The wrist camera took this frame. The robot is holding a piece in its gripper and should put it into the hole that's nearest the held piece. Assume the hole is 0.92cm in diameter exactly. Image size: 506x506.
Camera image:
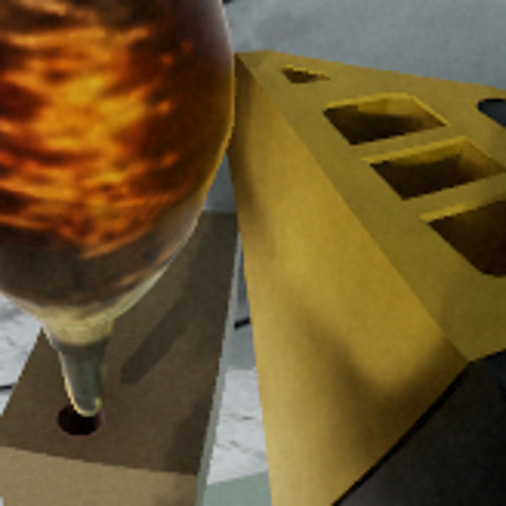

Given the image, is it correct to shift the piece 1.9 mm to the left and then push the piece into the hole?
No. Swing the piece's rear end 10° further from the camera, pivoting on its leading end. Then make that move, and guide it straight in.

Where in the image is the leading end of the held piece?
(88, 405)

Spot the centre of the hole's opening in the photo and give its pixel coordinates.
(80, 418)

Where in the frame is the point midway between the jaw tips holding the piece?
(56, 91)

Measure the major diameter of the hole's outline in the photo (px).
47

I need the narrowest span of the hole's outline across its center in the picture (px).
34

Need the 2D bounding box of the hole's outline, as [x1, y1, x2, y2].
[57, 401, 104, 436]

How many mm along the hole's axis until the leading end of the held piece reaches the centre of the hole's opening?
4.6 mm

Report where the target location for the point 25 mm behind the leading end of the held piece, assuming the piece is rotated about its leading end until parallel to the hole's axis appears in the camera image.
(80, 325)

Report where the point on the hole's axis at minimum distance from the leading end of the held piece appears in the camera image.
(78, 406)

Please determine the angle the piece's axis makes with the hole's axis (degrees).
10
